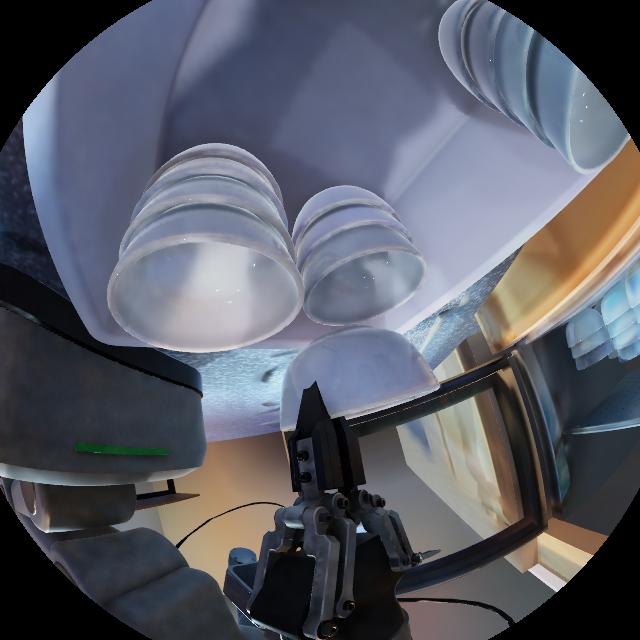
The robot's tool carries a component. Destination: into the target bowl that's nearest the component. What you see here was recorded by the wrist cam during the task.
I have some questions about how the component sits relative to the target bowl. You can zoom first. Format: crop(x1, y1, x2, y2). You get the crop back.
crop(130, 180, 510, 560)
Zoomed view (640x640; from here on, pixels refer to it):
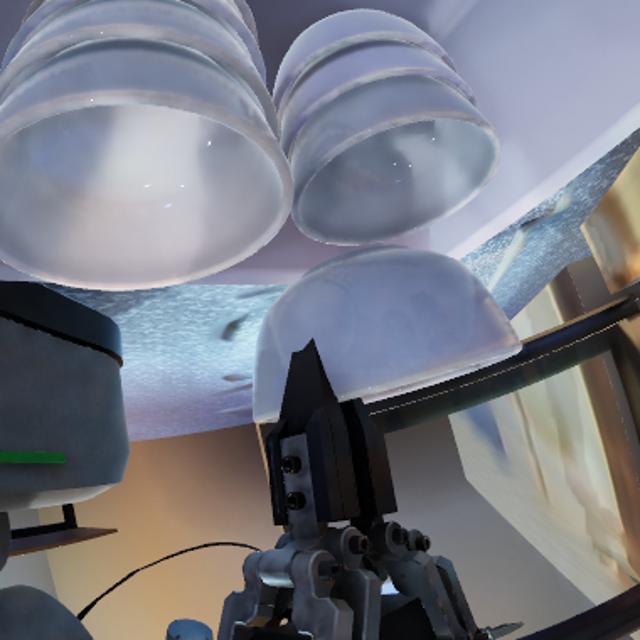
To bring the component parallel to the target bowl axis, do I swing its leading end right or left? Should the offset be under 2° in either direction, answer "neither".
neither
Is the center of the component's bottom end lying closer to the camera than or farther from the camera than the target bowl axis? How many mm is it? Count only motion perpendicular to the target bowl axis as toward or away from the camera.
Closer, 12 mm
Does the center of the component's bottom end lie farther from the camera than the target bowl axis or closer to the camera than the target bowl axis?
Closer
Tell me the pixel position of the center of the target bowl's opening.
(401, 191)
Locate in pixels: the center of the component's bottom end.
(358, 273)
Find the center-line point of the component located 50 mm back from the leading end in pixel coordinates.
(387, 382)
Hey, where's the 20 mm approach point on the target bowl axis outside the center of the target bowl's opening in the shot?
(414, 225)
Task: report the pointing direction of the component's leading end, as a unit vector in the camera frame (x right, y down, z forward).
[-0.22, -0.88, 0.42]
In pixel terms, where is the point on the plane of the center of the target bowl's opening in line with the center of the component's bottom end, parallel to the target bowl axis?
(336, 201)
